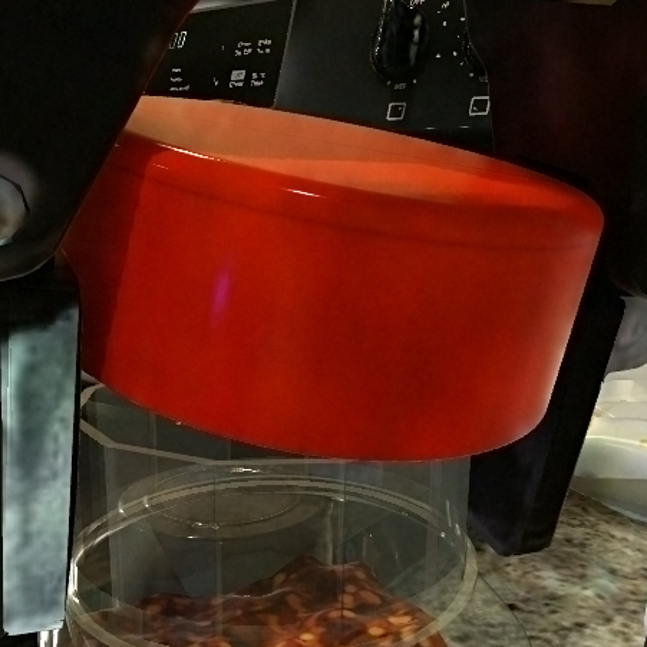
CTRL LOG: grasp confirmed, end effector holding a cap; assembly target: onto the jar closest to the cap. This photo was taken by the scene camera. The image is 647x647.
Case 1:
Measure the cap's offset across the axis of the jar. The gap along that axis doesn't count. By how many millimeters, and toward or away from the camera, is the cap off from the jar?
6.2 mm toward the camera.
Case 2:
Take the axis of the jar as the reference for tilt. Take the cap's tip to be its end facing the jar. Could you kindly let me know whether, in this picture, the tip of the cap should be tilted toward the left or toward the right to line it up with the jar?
The tip should be tilted toward the right.
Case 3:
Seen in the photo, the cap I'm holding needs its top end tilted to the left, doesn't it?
Yes
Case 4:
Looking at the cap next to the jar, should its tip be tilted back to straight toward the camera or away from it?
Its tip should be tilted back toward the camera.
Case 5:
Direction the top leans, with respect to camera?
Toward the camera.
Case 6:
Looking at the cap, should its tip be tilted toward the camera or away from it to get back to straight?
toward
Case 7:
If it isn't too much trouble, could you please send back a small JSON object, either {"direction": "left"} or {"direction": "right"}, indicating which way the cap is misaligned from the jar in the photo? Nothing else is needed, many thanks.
{"direction": "right"}
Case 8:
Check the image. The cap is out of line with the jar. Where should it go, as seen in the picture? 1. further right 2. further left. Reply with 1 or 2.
2
